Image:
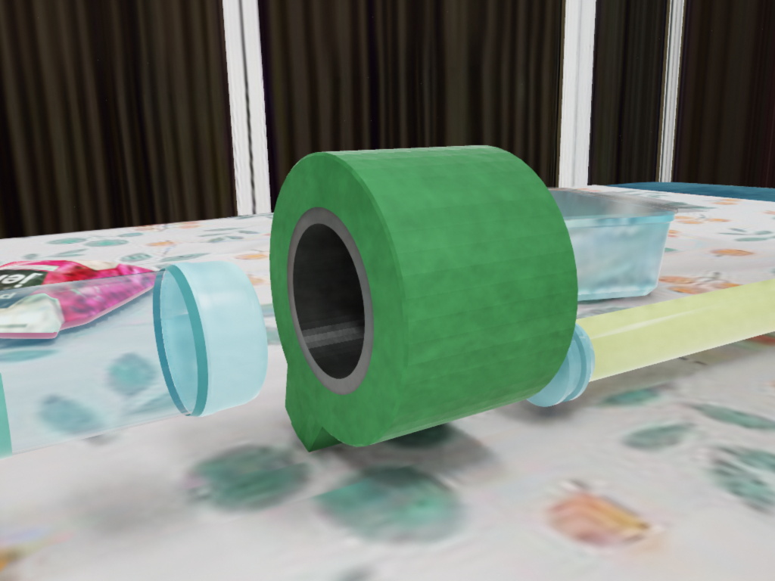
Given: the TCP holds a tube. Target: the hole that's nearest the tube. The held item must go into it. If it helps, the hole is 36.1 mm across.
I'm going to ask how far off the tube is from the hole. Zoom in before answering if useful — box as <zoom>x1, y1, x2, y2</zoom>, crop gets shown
<zoom>0, 60, 460, 520</zoom>
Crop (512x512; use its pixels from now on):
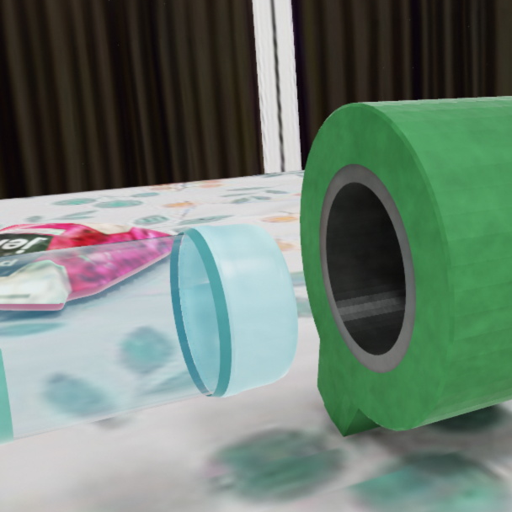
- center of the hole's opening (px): [362, 269]
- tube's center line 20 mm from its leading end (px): [164, 319]
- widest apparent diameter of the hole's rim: 174 px
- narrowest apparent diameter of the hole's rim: 75 px
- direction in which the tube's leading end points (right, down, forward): [0.84, -0.14, 0.52]
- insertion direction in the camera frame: [0.85, -0.14, 0.51]
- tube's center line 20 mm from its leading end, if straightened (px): [163, 319]
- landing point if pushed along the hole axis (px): [365, 284]
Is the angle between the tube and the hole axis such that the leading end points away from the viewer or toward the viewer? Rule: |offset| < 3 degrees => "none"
none
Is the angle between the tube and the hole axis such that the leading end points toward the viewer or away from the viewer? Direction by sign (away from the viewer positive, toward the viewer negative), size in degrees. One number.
1
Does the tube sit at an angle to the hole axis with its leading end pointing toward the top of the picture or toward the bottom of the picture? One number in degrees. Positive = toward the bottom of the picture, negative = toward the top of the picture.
0
